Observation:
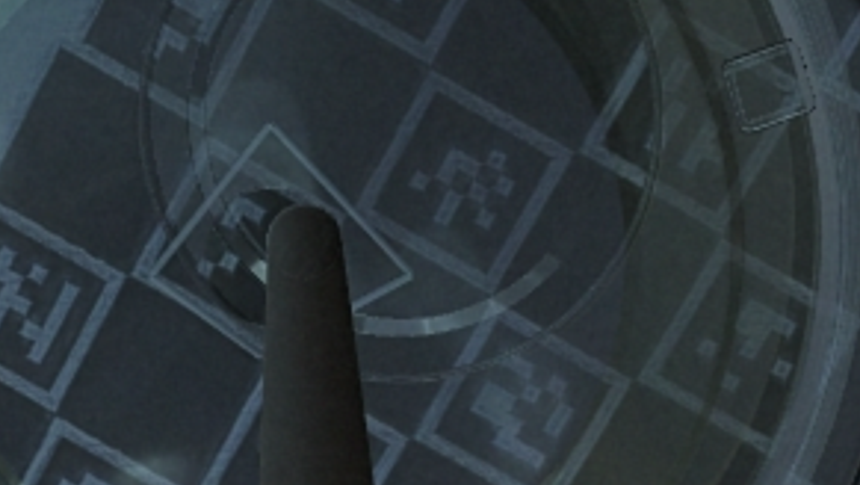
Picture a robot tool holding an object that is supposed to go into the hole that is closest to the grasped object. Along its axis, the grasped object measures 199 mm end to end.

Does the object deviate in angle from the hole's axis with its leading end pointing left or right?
Left
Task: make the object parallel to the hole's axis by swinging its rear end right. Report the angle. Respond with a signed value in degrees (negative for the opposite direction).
-9
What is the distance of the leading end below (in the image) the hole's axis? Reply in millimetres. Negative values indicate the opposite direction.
-0.7
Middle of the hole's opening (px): [285, 245]
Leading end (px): [304, 241]
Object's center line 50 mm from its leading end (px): [310, 360]
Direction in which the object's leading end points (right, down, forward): [0.00, -0.31, 0.95]
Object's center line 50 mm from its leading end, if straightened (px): [190, 356]
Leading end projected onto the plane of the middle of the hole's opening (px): [309, 237]
